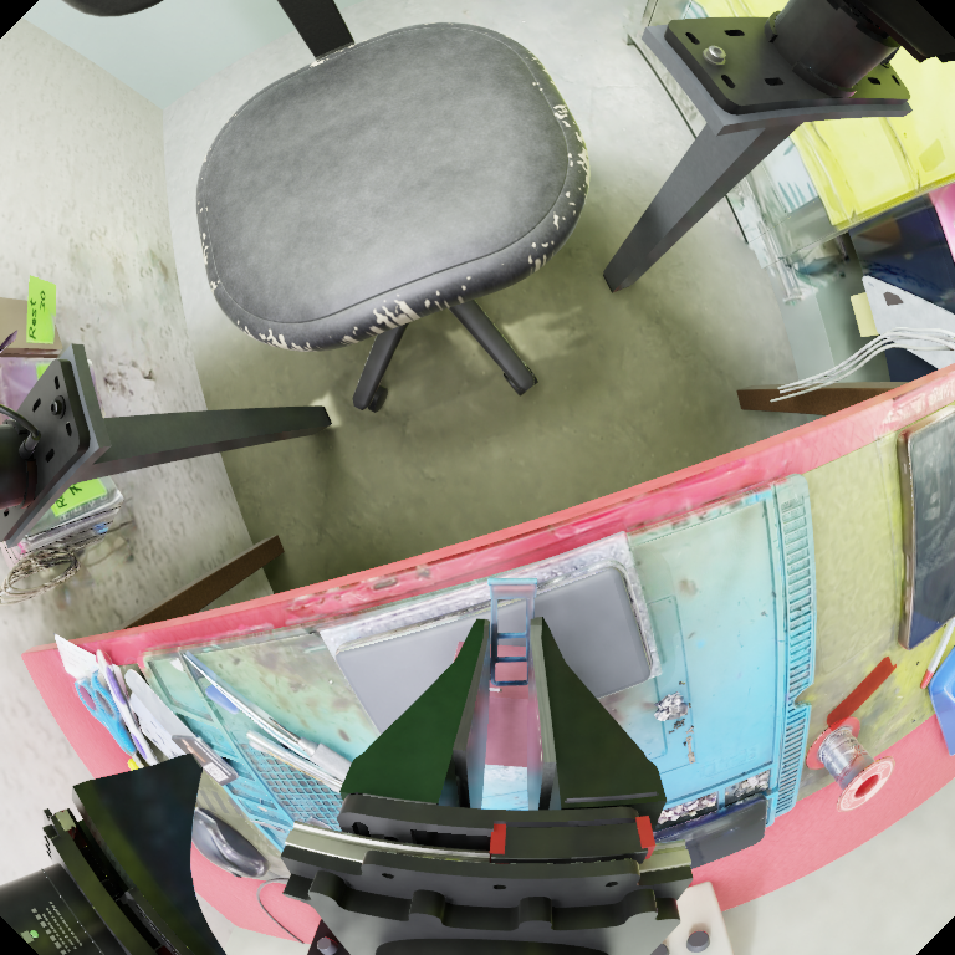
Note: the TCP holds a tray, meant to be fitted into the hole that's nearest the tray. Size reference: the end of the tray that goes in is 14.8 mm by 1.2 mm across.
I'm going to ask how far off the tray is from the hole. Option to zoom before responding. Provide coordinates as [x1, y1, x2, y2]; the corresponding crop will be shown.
[410, 570, 660, 820]
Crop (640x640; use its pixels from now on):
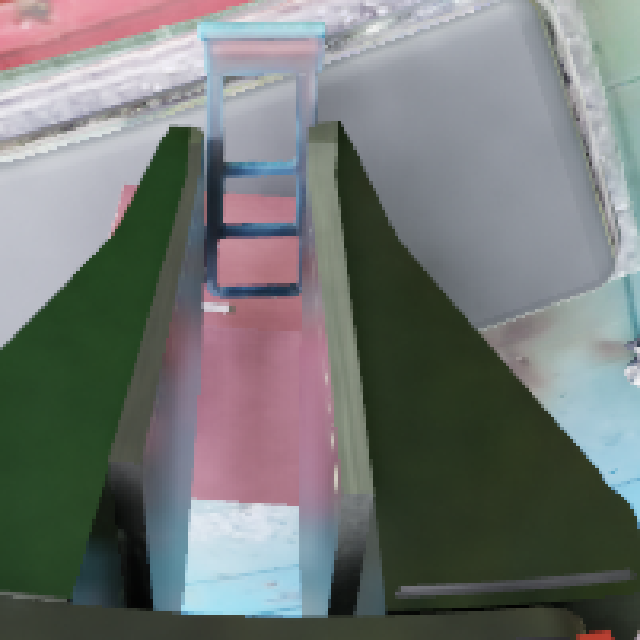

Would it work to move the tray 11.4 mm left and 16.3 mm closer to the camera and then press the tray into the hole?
No. That move goes the wrong way. Swing the tray's tail end 3.6° right and 2.9° closer to the camera, pivoting on its leading end. Twist it 2.4° clockwise, as seen from its tail end. Shift the tray 11.4 mm left and 16.3 mm farther from the camera. Then push it straight in.
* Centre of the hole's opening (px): [179, 304]
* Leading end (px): [256, 296]
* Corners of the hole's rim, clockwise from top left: [131, 296], [228, 305], [228, 312], [130, 303]
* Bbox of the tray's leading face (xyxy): [206, 294, 306, 298]
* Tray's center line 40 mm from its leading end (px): [262, 39]
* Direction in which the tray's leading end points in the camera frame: [0.01, 0.99, 0.11]
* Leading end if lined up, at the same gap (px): [184, 230]
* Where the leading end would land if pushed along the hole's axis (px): [247, 373]
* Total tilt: 4.7°
